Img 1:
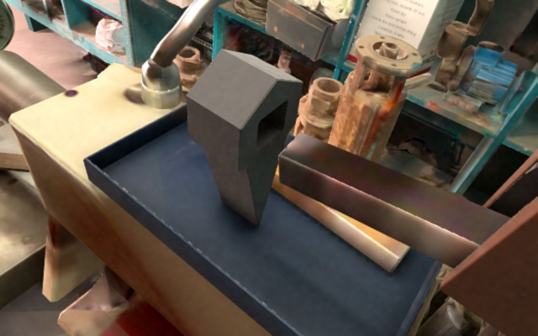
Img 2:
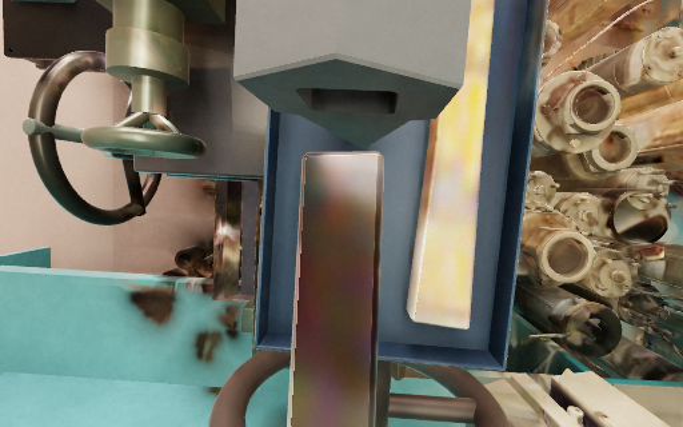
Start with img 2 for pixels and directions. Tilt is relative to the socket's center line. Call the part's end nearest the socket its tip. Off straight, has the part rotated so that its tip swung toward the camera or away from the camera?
Away from the camera
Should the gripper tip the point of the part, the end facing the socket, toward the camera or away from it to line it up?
Toward the camera
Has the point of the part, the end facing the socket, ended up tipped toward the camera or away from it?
Away from it
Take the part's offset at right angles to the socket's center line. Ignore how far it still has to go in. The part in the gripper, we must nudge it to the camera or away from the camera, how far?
To the camera, 9.1 mm.
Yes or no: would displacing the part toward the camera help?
Yes
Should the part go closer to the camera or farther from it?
Closer
